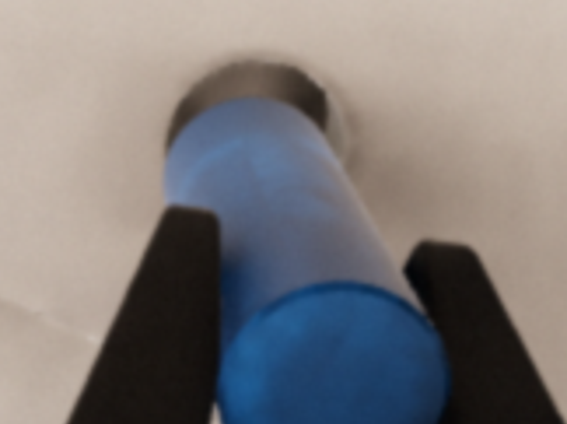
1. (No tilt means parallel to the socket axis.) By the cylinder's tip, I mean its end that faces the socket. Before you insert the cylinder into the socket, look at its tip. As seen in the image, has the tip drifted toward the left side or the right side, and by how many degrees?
The left side, 2 degrees
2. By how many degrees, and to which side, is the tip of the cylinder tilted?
2° to the left
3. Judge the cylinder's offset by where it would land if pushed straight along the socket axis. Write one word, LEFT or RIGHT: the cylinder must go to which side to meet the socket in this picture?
RIGHT
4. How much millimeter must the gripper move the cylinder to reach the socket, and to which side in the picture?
1.6 mm to the right
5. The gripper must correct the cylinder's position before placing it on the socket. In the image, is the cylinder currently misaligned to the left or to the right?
To the left
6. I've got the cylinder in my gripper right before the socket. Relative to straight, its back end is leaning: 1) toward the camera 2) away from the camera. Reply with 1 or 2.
2
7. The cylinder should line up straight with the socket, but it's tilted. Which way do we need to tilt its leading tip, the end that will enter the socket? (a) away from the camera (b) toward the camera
a
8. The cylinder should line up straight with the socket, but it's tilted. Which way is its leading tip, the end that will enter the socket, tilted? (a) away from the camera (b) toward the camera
b
